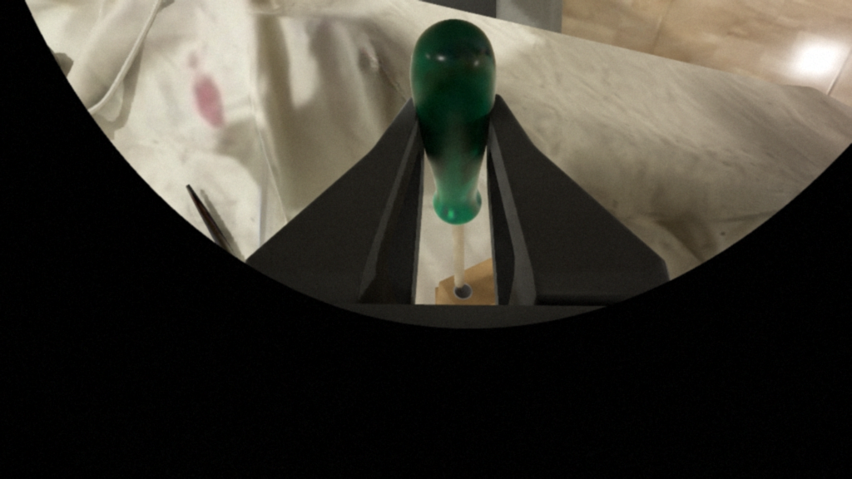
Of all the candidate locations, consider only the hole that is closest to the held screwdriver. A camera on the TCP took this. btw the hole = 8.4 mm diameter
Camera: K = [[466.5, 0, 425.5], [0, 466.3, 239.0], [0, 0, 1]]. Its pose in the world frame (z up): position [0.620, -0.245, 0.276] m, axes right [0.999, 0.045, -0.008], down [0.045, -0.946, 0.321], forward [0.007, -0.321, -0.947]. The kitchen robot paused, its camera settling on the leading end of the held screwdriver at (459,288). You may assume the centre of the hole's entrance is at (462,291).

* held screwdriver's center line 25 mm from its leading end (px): (459,267)
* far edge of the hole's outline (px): (464,284)
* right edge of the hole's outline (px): (471,292)
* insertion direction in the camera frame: [-0.03, 0.61, 0.79]
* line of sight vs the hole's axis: 31.8 degrees
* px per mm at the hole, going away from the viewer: 1.7
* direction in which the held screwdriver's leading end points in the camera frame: [0.07, 0.47, 0.88]
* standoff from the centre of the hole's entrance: 0.20 cm
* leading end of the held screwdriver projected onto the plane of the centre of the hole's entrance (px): (459,290)
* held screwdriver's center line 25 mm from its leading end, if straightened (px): (464,259)

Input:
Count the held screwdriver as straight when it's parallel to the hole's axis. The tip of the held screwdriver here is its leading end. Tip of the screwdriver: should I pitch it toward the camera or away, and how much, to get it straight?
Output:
Toward, 10.7°

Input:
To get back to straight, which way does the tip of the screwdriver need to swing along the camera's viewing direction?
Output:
Toward the camera

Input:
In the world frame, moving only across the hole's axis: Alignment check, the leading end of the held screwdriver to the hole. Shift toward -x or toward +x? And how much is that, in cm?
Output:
0.18 cm +x

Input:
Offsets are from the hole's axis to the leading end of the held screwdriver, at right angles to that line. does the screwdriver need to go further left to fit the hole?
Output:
no

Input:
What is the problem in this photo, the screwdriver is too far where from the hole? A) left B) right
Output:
A

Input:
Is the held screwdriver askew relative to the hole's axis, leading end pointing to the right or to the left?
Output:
right

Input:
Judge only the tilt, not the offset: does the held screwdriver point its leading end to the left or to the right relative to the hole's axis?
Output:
right

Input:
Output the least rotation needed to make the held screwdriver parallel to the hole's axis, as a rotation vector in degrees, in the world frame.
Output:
[-10, 3, -5]

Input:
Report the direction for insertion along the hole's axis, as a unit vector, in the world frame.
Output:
[0.00, -0.83, -0.56]

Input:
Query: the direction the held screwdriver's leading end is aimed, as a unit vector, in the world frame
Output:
[0.10, -0.72, -0.69]
